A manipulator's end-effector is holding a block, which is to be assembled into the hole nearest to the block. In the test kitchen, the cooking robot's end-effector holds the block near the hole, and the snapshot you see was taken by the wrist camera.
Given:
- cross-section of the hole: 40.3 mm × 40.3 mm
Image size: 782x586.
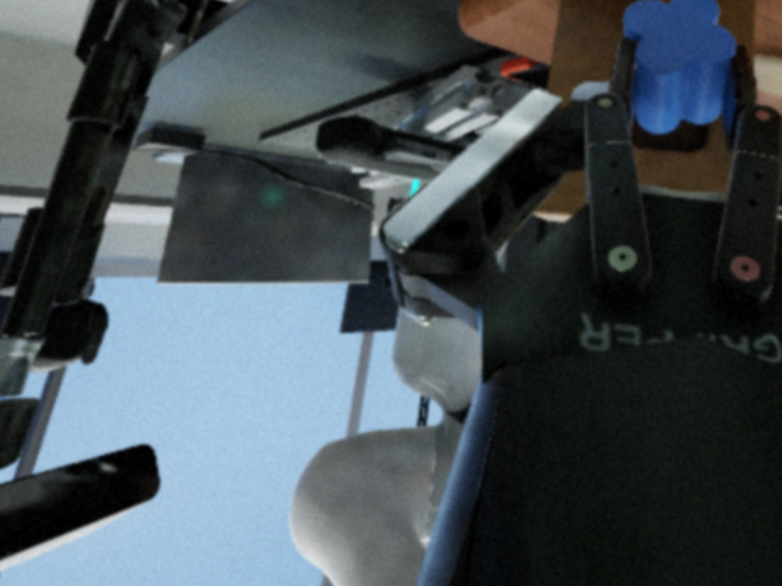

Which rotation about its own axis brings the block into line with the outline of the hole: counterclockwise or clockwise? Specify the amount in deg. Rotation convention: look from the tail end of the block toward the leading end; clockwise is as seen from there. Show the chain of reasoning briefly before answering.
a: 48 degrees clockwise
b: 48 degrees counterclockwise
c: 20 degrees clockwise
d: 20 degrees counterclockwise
Across its leading end, its midline runs from (631,102) to (713,84)
Matched to the hole, that would run from (629,90) to (716,96)
So it's rolled about 20° counterclockwise
Answer: c
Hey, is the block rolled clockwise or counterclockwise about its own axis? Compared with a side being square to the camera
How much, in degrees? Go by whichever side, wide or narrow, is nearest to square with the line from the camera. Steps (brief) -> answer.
Across its leading end, its midline runs from (631,102) to (713,84)
Square to the camera, that would run from (629,89) to (715,97)
So it's rolled about 22° counterclockwise
Answer: 22 degrees counterclockwise
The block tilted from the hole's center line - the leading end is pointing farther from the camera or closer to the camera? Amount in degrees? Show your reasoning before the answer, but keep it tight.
If it were straight, the block would be seen about 18° from end-on
It's seen about 35° from end-on
Its tail end leans 35 - 18 = 17° farther from the camera, so its leading end points closer to the camera
Answer: 17 degrees closer
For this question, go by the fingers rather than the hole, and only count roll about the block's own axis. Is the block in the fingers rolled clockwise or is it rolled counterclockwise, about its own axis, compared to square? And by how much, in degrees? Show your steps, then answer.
Across its leading end, its midline runs from (631,102) to (713,84)
Square in the fingers, that would run from (629,90) to (716,96)
So it's rolled about 20° counterclockwise
Answer: 20 degrees counterclockwise
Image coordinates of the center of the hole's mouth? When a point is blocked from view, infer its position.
(667,105)
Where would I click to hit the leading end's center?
(672,93)
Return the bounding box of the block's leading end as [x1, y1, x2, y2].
[620, 52, 728, 139]
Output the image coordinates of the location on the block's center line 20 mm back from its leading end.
(675,63)
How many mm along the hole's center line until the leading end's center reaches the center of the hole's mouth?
Can't tell exactly from this far: probably 12 to 37 mm. A closer look would settle it.
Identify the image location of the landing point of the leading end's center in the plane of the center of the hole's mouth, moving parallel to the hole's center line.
(671,106)
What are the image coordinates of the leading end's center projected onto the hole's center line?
(668,92)
